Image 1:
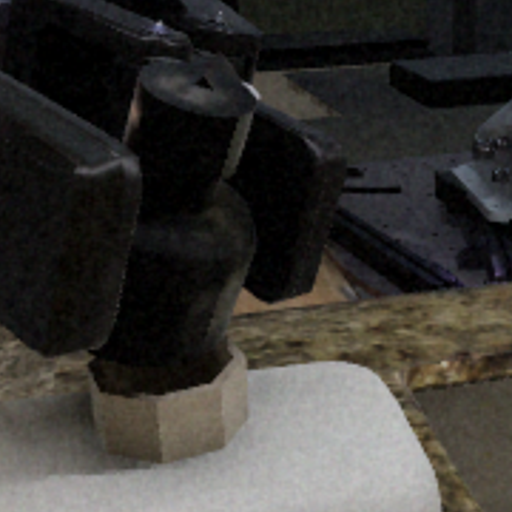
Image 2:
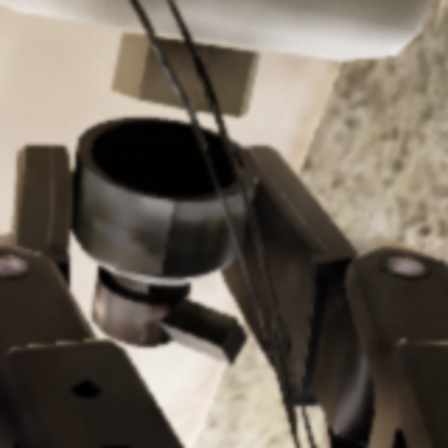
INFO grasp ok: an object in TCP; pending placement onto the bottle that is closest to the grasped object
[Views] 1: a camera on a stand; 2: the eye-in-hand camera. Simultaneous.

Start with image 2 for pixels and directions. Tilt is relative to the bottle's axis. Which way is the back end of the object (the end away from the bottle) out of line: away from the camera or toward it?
Away from the camera
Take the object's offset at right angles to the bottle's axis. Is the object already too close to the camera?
Yes
